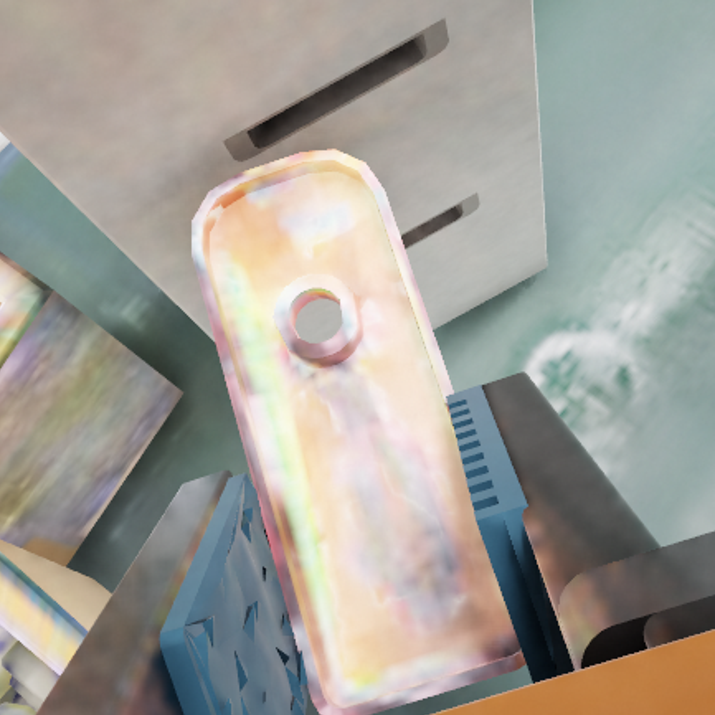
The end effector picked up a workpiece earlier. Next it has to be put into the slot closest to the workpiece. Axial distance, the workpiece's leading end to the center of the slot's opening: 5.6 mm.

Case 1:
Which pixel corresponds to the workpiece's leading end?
[273, 170]
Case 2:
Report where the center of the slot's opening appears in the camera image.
[338, 93]
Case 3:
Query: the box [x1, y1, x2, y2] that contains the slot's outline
[246, 33, 428, 151]
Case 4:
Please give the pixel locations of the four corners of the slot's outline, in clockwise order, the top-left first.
[246, 131], [423, 33], [428, 56], [257, 151]
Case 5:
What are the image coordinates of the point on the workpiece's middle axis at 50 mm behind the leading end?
[397, 578]
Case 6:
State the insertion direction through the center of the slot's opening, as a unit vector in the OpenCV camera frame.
[-0.43, -0.80, 0.42]
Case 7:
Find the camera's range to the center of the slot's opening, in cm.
14.3 cm
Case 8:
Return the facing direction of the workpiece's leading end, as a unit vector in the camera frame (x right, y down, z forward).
[-0.27, -0.89, 0.35]
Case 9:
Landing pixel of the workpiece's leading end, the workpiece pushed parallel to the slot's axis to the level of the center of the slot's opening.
[254, 136]
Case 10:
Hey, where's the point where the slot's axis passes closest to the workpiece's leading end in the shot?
[359, 127]
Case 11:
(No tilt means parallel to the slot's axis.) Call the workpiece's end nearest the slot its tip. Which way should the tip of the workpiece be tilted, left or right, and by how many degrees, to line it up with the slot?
Left, 11 degrees
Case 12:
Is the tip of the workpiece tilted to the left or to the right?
The tip is tilted to the right.
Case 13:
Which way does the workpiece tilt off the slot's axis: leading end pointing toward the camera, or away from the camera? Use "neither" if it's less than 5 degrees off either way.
neither
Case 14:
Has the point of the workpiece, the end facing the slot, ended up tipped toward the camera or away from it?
Toward the camera
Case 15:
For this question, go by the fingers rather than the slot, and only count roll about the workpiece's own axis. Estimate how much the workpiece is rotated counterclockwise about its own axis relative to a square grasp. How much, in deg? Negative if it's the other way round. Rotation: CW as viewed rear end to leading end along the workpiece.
-3
